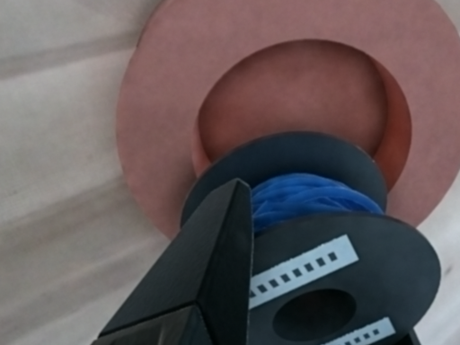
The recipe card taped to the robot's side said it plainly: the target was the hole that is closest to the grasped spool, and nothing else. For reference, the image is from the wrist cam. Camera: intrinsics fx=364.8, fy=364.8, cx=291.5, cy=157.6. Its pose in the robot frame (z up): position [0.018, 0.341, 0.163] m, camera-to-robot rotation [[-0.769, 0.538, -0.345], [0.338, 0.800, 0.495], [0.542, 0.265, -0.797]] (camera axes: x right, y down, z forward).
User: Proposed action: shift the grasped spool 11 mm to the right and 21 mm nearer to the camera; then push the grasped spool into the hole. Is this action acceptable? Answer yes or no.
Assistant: No. Swing the grasped spool's tail end 3° to the left and 6° nearer to the camera, pivoting on its leading end. Then make that move, and slide it straight in.

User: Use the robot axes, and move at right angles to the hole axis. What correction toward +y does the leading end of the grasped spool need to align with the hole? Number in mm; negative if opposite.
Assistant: -20

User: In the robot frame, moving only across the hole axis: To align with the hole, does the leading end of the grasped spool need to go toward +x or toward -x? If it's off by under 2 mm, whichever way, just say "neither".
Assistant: -x

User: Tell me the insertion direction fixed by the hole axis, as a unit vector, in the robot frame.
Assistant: [-0.46, 0.00, -0.89]

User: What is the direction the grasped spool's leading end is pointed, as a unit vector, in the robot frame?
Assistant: [-0.42, -0.11, -0.90]

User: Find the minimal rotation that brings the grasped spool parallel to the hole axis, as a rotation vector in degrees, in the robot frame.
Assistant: [6, 2, -3]

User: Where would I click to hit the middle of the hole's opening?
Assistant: (305, 152)

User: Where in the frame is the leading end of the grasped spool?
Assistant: (287, 220)

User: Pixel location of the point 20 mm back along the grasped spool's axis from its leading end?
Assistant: (301, 266)

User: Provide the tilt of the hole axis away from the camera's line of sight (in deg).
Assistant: 30

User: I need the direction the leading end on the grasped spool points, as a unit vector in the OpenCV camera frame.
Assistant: [-0.21, -0.55, 0.81]

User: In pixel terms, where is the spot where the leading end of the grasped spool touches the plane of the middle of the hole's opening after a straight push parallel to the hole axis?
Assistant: (286, 211)
